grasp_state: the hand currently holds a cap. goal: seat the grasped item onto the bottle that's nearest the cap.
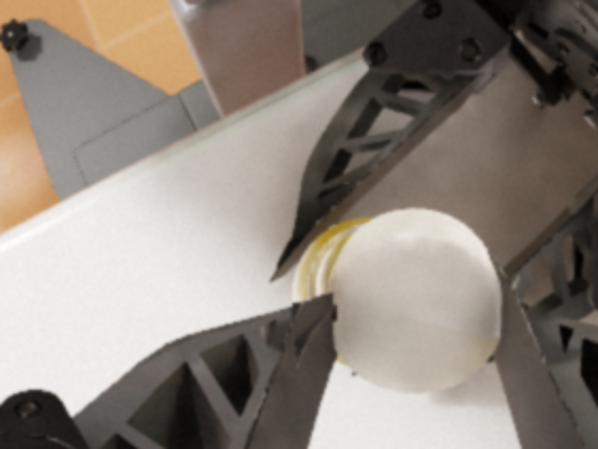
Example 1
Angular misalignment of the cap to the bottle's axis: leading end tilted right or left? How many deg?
right, 5°
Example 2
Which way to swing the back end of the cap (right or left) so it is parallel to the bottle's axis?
right
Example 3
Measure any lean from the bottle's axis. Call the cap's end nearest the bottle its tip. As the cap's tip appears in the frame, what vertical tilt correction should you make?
Tip tilted down
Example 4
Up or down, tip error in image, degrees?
Up 24°
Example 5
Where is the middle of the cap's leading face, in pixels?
(413, 285)
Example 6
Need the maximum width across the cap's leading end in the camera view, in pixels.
162 px
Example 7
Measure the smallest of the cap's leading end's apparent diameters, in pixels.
147 px
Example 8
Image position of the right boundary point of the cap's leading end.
(494, 287)
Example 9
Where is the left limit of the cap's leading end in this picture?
(332, 281)
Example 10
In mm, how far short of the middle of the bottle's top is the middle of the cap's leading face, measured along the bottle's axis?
Hard to tell from nearly end-on: roughly 3 to 17 mm. A look from the side would help.
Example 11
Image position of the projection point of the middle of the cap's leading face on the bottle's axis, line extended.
(389, 285)
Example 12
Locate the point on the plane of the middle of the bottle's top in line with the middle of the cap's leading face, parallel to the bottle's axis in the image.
(407, 288)
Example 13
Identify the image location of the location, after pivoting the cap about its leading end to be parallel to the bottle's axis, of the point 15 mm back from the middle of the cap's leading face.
(424, 280)
